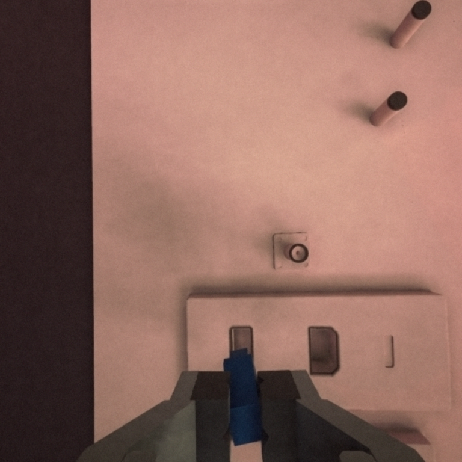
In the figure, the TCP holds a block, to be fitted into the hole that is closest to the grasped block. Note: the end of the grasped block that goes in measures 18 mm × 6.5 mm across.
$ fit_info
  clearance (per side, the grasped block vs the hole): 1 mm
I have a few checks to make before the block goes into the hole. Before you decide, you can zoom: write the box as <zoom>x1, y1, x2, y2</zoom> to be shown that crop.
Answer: <zoom>170, 262, 370, 462</zoom>
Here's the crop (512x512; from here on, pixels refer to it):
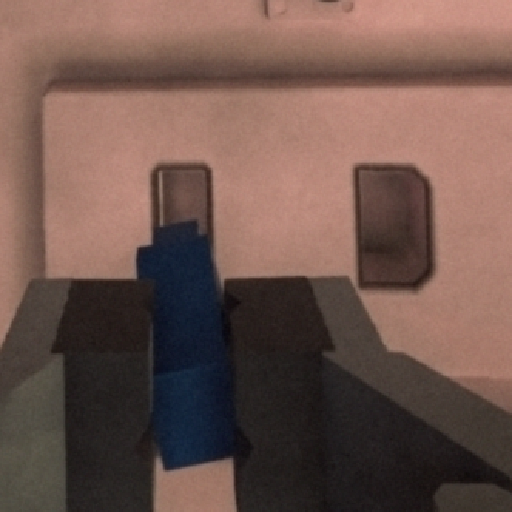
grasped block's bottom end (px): (190, 285)
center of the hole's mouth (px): (183, 227)
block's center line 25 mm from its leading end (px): (196, 408)
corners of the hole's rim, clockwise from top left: (158, 170), (205, 170), (209, 284), (161, 284)
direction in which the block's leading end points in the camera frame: [0.03, 0.04, 1.00]

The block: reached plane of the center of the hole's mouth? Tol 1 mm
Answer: no
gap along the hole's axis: 26.4 mm
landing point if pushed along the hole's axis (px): (191, 209)

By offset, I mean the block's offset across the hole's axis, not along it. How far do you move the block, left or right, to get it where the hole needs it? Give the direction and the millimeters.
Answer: 1.3 mm left

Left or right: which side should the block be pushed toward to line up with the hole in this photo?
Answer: left

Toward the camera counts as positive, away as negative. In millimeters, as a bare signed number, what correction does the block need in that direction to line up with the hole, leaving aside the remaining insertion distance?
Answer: -3.3

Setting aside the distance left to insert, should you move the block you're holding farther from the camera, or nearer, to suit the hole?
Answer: Farther

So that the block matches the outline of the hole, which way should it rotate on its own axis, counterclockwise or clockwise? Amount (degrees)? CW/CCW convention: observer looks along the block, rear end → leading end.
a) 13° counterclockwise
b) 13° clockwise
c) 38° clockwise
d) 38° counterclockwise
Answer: b

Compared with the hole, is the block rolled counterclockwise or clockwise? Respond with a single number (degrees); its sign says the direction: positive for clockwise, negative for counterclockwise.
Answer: -13

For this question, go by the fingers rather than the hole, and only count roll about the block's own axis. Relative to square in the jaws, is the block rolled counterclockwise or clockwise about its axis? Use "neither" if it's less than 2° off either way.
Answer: counterclockwise

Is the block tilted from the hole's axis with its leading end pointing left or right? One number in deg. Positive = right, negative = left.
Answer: -1

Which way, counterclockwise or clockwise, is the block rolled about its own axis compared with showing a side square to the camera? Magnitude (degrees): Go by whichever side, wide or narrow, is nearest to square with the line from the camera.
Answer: counterclockwise, 12°
